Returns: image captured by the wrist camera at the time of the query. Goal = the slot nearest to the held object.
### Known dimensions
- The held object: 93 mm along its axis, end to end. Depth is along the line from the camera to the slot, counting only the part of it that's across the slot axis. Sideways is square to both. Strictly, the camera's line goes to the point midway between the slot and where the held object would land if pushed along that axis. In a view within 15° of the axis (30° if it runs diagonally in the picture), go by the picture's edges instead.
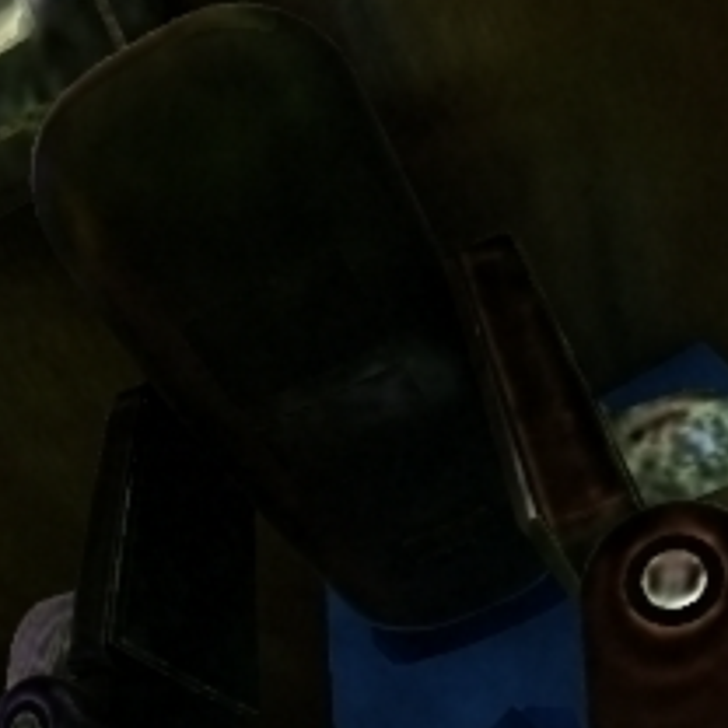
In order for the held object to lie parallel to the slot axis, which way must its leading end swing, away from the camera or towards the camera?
towards
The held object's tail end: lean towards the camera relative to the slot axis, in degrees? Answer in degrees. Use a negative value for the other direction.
6
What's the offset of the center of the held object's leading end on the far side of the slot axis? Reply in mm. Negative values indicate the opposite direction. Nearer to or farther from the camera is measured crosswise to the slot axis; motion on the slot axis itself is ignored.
0.0
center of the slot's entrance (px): (481, 593)
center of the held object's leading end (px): (479, 591)
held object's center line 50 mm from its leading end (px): (331, 380)
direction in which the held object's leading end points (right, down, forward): [0.40, 0.79, 0.46]
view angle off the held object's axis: 36°
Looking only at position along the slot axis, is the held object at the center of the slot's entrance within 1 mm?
yes
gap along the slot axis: 0.9 mm
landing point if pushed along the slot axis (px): (481, 593)
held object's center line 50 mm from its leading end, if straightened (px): (314, 365)
